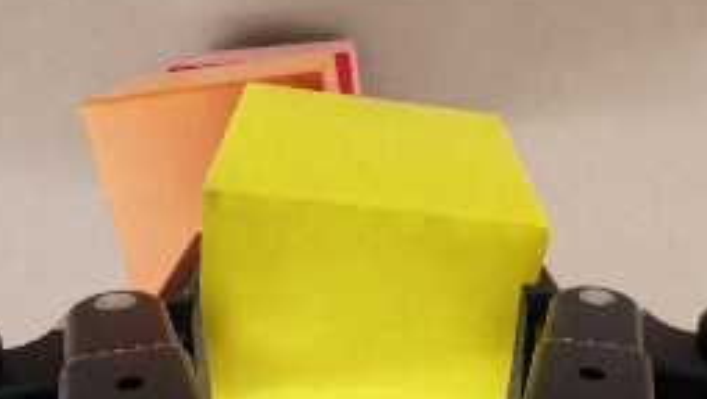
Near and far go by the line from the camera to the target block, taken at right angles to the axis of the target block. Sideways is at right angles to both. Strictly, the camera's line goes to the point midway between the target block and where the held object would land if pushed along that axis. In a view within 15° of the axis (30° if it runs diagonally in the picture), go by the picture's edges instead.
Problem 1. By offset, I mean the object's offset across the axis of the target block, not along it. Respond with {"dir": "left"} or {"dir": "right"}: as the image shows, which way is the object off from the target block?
{"dir": "right"}
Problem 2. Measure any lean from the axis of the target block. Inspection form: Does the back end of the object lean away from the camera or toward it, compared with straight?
The back end leans 9° away from the camera.
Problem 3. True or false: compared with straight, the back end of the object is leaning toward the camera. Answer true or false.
false
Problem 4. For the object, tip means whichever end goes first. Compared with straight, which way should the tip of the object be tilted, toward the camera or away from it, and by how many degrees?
Away from the camera, 9°
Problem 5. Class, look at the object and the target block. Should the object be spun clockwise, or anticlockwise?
anticlockwise
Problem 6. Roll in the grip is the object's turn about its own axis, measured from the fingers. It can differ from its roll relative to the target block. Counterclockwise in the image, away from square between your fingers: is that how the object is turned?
No
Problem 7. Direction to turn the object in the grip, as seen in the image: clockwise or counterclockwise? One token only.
counterclockwise
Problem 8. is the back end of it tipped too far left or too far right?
right
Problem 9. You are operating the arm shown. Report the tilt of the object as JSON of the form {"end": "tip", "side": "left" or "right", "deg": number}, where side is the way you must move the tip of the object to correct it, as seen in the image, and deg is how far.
{"end": "tip", "side": "right", "deg": 4}
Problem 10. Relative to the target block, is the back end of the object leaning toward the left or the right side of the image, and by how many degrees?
Toward the right side, 4 degrees
